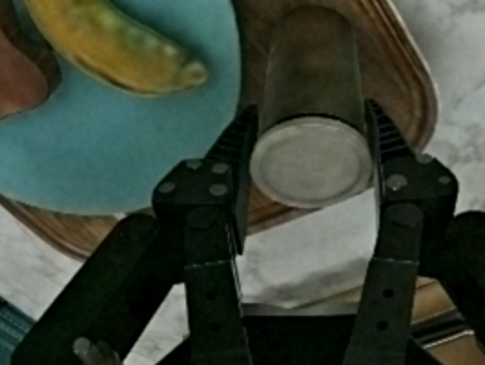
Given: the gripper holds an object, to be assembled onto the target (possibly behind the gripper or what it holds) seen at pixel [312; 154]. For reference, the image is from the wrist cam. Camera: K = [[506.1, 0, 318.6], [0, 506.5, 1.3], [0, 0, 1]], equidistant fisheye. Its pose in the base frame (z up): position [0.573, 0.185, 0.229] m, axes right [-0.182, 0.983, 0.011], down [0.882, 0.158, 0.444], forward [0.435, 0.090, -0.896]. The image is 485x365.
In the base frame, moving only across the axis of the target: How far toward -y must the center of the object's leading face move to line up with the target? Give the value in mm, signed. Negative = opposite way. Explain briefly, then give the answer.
Move to the right ≈ 0.5 mm, along [-0.17, 0.98, 0.00]
Move further from the camera ≈ -0.5 mm, along [0.98, 0.17, 0.00]
y: 0.5 × 0.98 + -0.5 × 0.17 = 0.4 mm
Answer: -0.4

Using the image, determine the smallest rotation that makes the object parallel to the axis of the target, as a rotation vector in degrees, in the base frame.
[0, -2, 0]

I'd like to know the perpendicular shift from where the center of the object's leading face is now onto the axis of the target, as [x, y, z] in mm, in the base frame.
[-0.6, 0.4, 0.0]
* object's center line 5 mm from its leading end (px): [311, 171]
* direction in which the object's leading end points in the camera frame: [-0.01, -0.47, 0.88]
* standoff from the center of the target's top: 2.8 mm
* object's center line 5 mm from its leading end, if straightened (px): [311, 170]
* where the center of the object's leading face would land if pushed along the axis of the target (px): [311, 155]
